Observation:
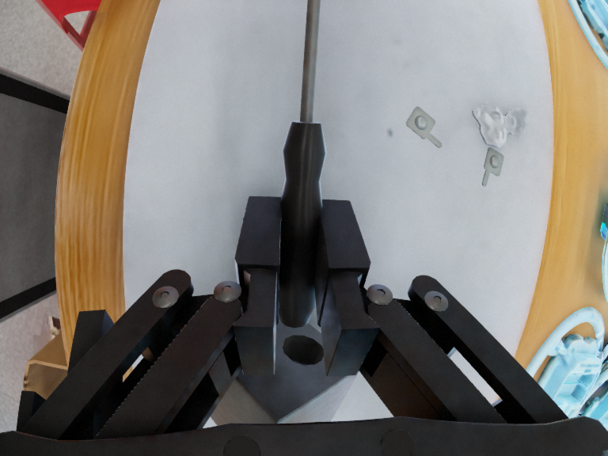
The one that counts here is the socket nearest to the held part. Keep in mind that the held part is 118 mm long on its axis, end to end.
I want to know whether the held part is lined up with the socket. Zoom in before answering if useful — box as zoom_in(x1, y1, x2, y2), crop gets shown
zoom_in(190, 170, 420, 400)
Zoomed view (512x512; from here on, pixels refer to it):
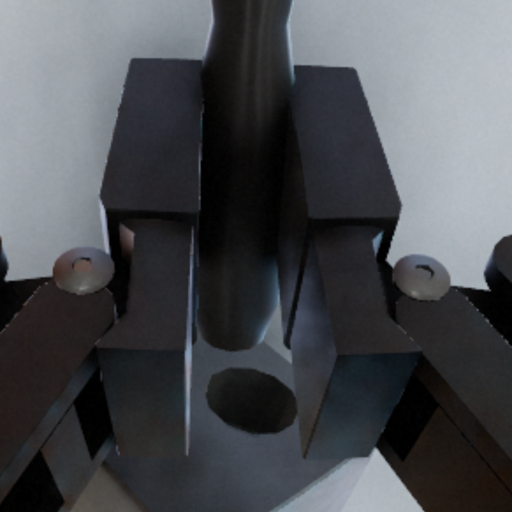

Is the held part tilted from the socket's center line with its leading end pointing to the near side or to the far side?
far side

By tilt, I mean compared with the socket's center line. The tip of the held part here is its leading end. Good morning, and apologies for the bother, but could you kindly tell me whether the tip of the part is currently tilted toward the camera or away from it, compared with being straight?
Away

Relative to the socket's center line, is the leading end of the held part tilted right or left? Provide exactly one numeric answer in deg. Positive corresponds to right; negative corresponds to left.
10

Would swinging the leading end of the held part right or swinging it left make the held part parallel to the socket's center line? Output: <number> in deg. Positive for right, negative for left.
-10

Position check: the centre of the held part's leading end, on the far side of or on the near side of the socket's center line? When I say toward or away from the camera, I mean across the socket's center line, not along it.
near side

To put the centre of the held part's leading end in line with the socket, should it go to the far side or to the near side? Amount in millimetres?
2.6 mm to the far side
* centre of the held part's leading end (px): [231, 335]
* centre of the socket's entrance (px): [252, 399]
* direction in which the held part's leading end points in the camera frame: [-0.06, 0.91, 0.42]
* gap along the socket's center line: 11.0 mm
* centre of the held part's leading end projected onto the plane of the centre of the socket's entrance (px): [211, 399]
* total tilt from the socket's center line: 12°
